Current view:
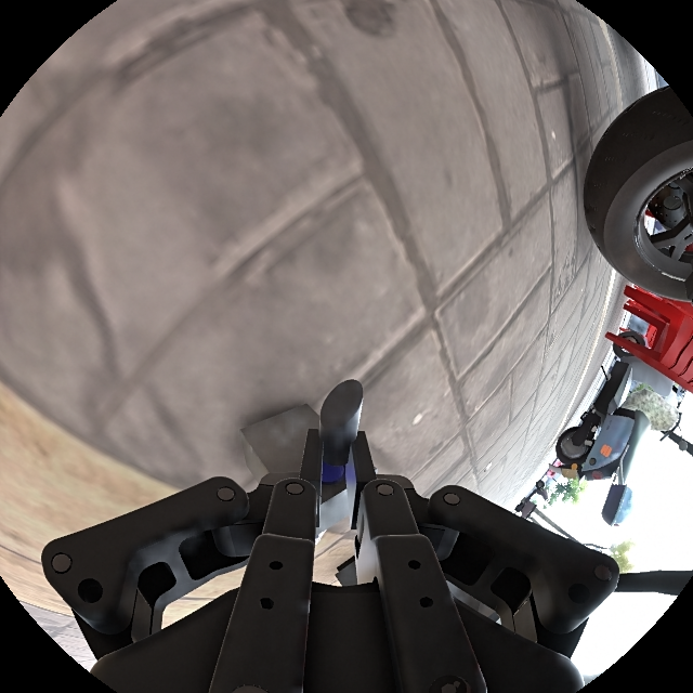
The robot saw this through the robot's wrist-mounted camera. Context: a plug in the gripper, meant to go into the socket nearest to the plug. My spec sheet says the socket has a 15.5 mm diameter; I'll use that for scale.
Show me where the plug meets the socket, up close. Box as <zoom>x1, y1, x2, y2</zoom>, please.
<zoom>250, 350, 410, 510</zoom>
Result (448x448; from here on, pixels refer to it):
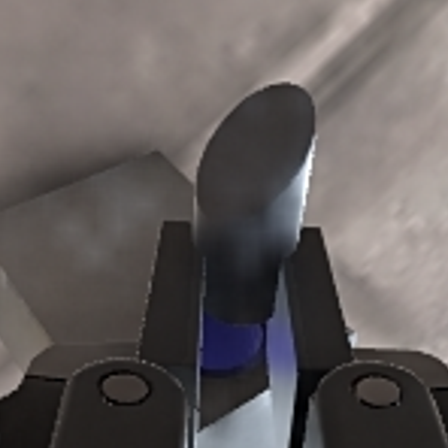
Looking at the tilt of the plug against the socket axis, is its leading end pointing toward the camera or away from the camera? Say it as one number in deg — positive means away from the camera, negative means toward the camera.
0
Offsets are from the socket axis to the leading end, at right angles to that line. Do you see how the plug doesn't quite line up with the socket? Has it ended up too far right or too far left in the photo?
It's ended up too far right.
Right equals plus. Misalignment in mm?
3.1 mm
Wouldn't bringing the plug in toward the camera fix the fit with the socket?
No
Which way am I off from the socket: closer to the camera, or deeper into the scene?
Closer to the camera.
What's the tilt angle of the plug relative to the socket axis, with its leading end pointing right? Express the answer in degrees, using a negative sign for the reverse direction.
0
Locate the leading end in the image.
x=238, y=296
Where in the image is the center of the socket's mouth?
x=215, y=331
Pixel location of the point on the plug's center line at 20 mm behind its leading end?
x=248, y=202
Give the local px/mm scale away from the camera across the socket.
4.7
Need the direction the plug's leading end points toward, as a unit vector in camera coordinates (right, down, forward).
[-0.09, 0.88, 0.47]
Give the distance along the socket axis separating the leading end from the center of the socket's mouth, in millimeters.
12.1
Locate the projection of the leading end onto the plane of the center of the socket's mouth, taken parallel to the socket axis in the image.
x=233, y=342
